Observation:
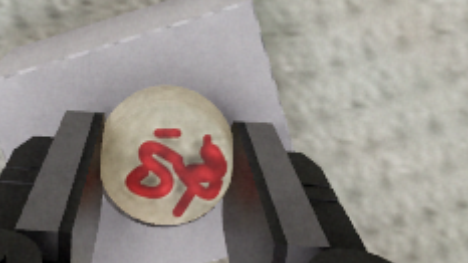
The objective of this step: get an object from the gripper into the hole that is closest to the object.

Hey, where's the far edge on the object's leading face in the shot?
(166, 197)
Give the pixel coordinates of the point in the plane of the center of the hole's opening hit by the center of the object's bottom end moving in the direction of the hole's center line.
(166, 138)
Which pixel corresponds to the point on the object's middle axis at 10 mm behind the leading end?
(166, 165)
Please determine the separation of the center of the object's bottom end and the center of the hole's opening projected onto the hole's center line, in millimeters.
1.7
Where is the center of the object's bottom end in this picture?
(166, 141)
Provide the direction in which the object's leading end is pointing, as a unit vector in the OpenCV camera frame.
[0.00, -0.24, 0.97]
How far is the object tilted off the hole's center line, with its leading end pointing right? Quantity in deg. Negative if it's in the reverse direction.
0
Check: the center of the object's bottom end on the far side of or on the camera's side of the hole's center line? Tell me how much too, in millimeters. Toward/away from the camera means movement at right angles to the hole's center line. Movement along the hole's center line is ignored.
6.0 mm to the camera's side
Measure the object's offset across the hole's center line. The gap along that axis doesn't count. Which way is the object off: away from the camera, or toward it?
toward
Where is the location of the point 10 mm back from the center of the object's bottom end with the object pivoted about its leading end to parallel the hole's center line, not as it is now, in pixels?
(166, 165)
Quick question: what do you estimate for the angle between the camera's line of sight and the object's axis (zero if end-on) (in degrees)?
24
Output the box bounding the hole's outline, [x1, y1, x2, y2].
[94, 101, 232, 227]
